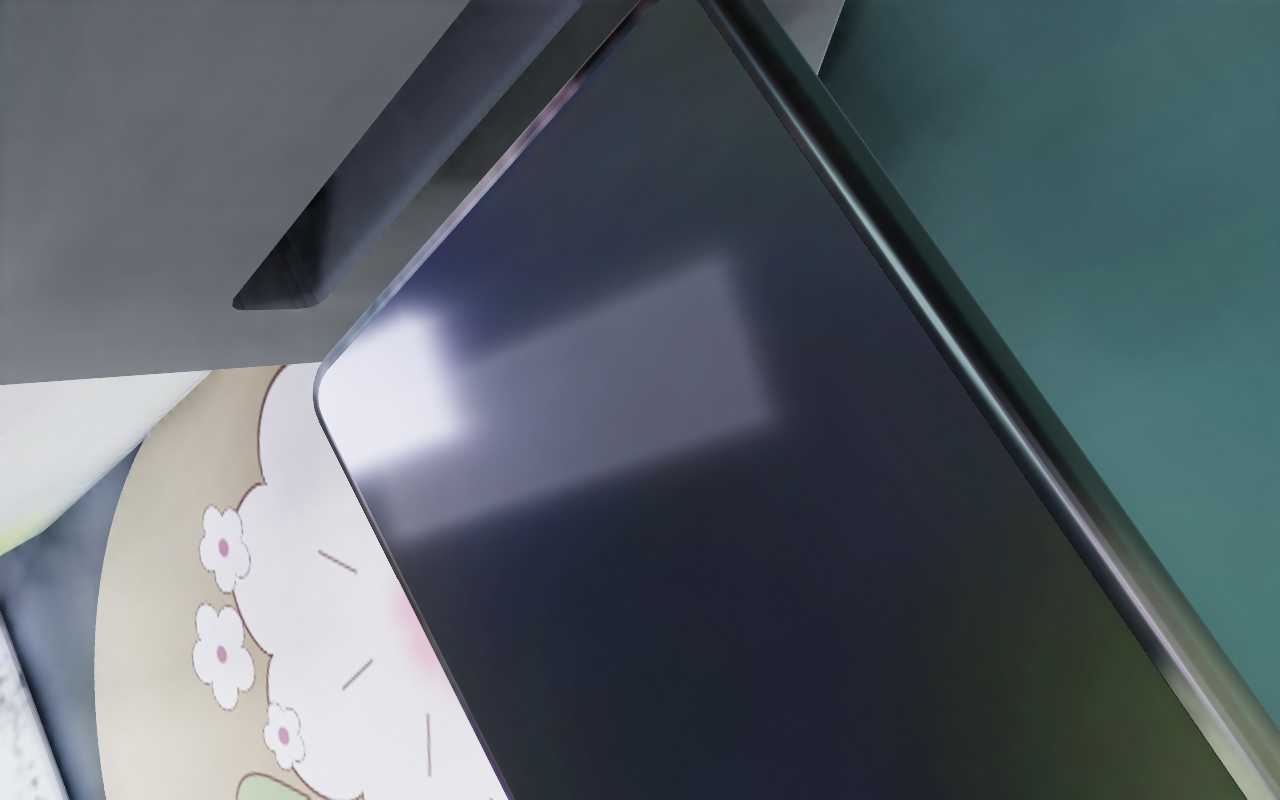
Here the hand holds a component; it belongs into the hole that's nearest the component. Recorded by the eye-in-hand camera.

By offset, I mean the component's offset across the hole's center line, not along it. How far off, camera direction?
4 mm too close to the camera.

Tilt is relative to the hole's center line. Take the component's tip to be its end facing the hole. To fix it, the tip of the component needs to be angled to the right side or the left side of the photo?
It needs to be angled to the right side.

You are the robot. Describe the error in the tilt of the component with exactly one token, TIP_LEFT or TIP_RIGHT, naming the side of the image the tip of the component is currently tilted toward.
TIP_LEFT

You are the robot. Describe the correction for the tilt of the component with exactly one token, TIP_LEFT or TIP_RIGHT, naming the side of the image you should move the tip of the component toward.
TIP_RIGHT

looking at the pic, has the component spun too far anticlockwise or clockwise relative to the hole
clockwise

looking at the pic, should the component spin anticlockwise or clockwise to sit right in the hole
anticlockwise

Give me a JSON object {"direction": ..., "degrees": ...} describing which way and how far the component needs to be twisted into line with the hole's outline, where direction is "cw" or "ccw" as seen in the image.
{"direction": "ccw", "degrees": 2}

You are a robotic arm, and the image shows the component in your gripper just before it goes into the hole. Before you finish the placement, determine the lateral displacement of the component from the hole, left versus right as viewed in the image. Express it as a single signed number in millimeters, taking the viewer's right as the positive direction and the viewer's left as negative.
+2 mm
